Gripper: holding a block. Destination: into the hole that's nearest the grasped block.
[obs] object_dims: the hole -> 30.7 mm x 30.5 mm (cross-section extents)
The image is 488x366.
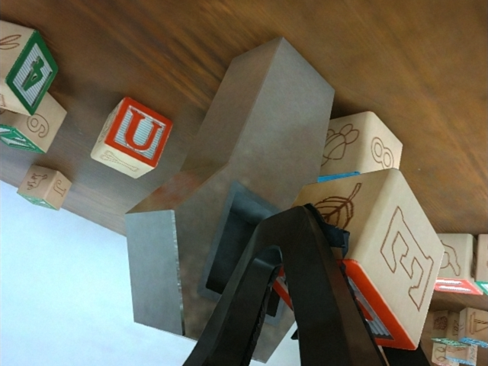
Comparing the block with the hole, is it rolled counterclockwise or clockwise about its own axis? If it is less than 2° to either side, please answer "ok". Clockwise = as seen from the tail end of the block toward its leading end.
clockwise
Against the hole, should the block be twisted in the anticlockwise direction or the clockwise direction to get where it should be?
anticlockwise
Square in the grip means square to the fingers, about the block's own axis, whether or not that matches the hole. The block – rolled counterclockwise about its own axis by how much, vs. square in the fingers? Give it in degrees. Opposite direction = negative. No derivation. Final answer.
-13.8
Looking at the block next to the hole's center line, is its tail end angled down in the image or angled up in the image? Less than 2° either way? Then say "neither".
up
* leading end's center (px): (307, 258)
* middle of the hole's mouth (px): (256, 255)
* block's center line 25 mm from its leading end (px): (389, 256)
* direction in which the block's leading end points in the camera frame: [-0.67, 0.16, 0.73]
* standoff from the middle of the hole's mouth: 20 mm
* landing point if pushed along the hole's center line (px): (256, 256)
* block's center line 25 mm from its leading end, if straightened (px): (389, 262)
